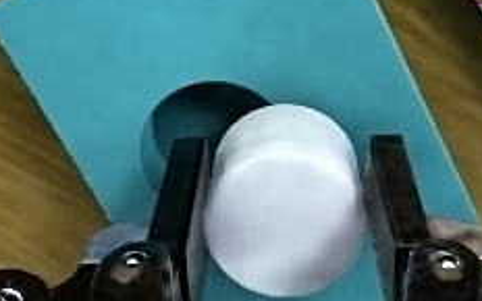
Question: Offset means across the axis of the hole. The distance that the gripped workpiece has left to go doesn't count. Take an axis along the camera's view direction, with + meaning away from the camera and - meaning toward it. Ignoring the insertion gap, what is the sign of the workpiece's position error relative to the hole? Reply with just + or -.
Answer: +

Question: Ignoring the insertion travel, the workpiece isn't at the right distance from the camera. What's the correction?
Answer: Bring it closer to the camera.

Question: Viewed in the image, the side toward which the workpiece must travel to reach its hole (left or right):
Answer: Left

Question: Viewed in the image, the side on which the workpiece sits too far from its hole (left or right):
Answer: Right

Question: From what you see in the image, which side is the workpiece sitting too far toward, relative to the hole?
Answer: The right
